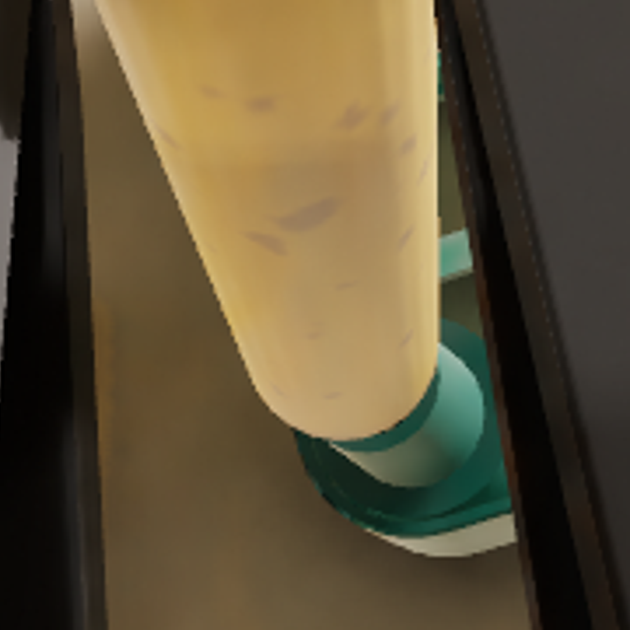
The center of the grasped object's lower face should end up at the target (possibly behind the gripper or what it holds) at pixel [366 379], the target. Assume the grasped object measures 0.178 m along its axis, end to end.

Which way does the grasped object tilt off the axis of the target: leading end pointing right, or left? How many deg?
12 deg left
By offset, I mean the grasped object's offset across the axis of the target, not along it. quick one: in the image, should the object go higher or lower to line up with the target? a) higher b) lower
b
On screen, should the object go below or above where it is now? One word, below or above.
below
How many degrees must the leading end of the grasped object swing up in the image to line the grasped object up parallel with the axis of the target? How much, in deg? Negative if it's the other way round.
-1
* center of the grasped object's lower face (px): [341, 344]
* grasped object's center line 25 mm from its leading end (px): [331, 297]
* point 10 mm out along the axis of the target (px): [344, 361]
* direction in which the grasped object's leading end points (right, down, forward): [0.13, 0.25, 0.96]
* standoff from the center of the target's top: 9.9 mm
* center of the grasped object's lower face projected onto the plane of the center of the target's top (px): [364, 362]
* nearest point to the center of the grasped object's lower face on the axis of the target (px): [344, 362]
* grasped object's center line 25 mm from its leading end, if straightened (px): [277, 293]
